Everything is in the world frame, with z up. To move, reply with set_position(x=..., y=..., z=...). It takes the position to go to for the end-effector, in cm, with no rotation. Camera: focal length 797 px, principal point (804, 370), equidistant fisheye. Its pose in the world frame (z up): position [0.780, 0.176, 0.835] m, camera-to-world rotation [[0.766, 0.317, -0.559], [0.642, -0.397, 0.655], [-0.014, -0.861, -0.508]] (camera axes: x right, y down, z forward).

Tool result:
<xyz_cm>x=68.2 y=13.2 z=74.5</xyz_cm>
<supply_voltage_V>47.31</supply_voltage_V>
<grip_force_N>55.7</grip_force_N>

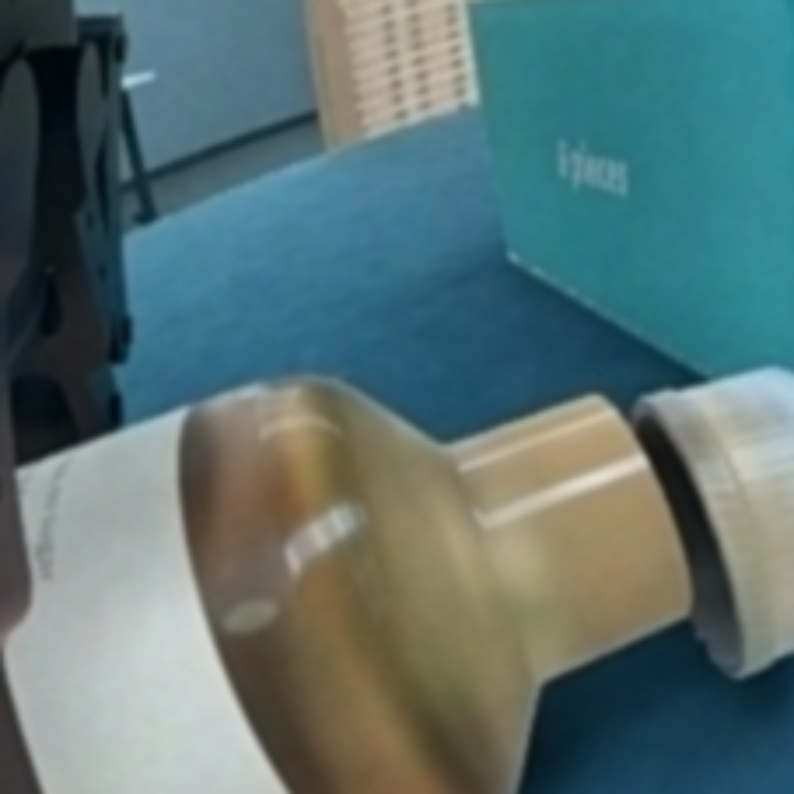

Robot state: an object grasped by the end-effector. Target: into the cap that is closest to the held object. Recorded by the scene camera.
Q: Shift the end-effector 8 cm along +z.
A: set_position(x=68.2, y=13.2, z=82.5)
